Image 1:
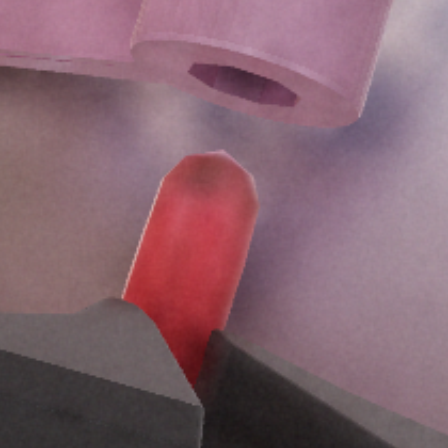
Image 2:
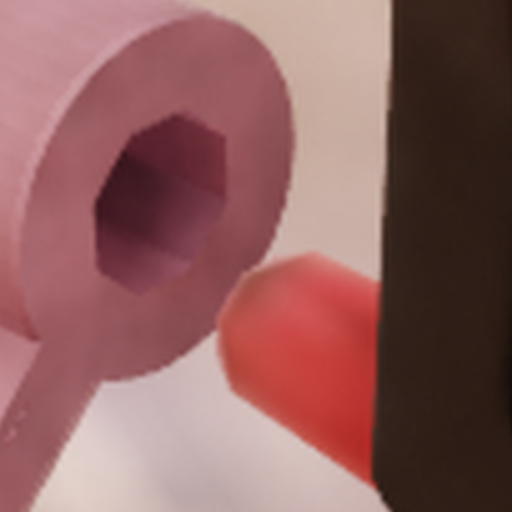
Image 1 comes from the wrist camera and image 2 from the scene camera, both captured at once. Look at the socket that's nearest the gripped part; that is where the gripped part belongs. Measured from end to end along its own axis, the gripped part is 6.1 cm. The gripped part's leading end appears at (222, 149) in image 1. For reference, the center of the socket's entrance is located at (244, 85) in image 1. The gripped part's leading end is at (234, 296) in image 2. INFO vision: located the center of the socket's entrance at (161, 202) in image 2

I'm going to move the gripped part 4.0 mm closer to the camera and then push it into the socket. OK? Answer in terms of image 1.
Not yet. Swing the gripped part's tail end 7 deg closer to the camera, pivoting on its leading end. Then make that move, and slide it straight in.
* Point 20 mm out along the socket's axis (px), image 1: (181, 294)
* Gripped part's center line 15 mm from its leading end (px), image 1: (176, 305)
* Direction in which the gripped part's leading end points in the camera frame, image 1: [0.27, -0.96, 0.07]
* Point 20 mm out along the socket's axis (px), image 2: (424, 328)
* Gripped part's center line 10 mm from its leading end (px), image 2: (365, 378)
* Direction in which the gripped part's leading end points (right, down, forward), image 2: [-0.72, -0.51, 0.48]
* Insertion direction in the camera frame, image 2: [-0.71, -0.42, 0.57]
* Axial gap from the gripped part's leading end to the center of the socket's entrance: 5.4 mm
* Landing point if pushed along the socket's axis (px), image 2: (167, 263)
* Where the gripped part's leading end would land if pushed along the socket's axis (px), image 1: (238, 94)
